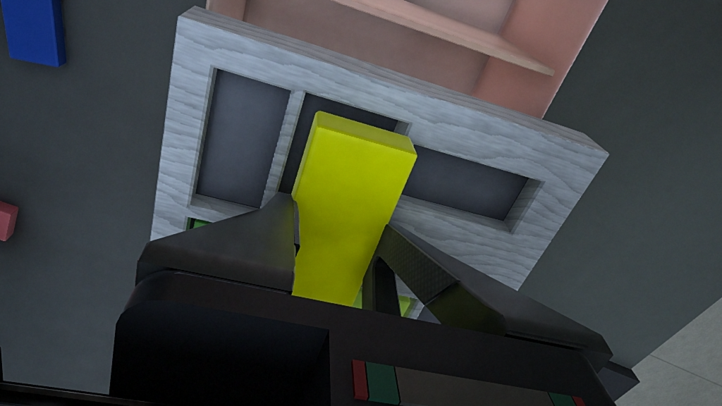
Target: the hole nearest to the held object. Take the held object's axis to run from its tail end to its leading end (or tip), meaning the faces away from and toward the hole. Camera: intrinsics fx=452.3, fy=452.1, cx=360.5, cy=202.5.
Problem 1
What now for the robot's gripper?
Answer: Shift the held object 1.9 mm left and 2.1 mm to the near side. Then slide it straight in.
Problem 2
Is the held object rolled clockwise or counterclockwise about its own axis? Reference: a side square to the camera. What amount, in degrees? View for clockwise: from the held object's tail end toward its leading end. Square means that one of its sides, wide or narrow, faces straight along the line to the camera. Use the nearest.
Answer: Clockwise, 20°
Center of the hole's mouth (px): x=328, y=196
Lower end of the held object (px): x=335, y=206
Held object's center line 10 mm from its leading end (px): x=336, y=223
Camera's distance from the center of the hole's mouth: 14.4 cm
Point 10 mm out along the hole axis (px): x=328, y=213
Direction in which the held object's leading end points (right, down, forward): [-0.08, -0.51, 0.86]
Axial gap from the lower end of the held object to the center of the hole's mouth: 2.7 mm
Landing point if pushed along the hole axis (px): x=334, y=201
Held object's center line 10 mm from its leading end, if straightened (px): x=335, y=224
